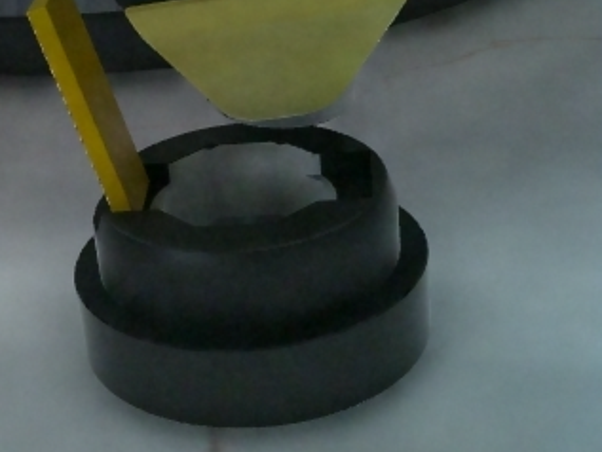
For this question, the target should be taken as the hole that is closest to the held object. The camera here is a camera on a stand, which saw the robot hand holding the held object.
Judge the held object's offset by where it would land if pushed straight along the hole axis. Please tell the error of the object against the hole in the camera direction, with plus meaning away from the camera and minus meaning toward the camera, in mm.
+15.8 mm
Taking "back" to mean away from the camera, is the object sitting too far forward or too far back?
too far back
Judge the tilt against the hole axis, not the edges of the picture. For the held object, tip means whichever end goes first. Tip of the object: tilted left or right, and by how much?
Left by 5.5°
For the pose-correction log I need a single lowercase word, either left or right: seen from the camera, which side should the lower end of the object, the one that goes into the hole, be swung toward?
right
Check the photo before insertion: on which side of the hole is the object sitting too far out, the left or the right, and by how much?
The right, 5.0 mm
